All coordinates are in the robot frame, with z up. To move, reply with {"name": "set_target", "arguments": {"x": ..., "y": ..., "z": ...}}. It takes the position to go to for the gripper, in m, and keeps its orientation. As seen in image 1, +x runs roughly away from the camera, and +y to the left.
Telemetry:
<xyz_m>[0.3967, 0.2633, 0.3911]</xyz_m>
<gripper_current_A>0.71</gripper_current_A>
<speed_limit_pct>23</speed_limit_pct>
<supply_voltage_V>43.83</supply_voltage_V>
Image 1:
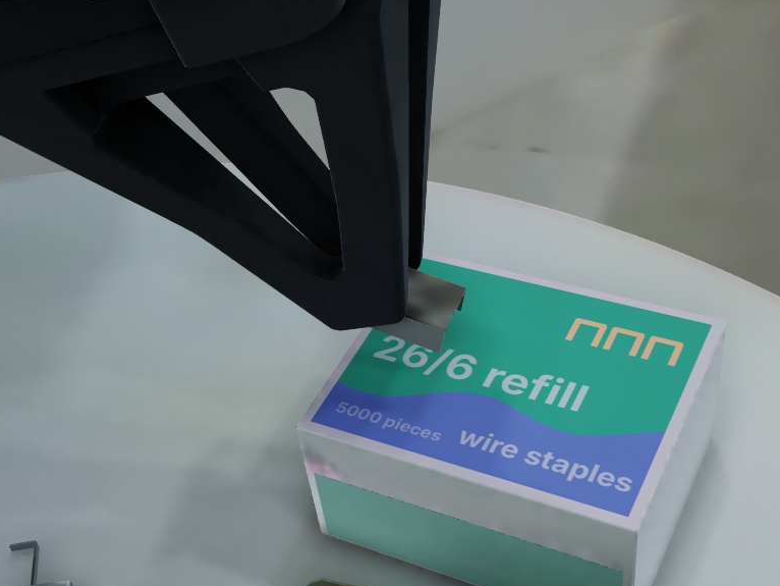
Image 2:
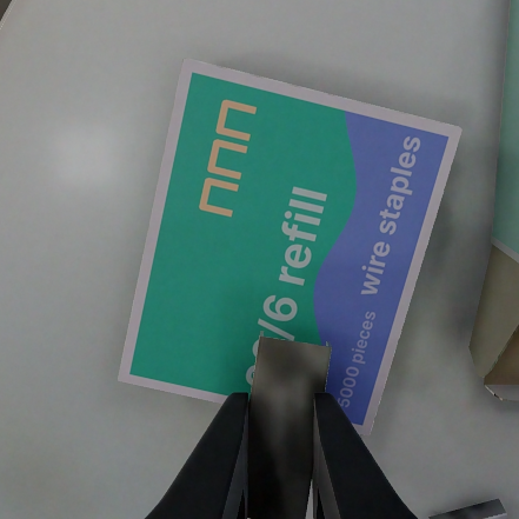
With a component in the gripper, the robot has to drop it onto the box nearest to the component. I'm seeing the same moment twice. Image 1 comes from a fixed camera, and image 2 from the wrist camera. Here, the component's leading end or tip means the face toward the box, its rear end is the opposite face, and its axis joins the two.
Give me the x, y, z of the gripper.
[0.3967, 0.2633, 0.3911]
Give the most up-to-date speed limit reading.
23%
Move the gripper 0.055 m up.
{"name": "set_target", "arguments": {"x": 0.3967, "y": 0.2633, "z": 0.4461}}
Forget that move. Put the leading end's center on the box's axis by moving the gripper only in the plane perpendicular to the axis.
{"name": "set_target", "arguments": {"x": 0.3872, "y": 0.2403, "z": 0.3911}}
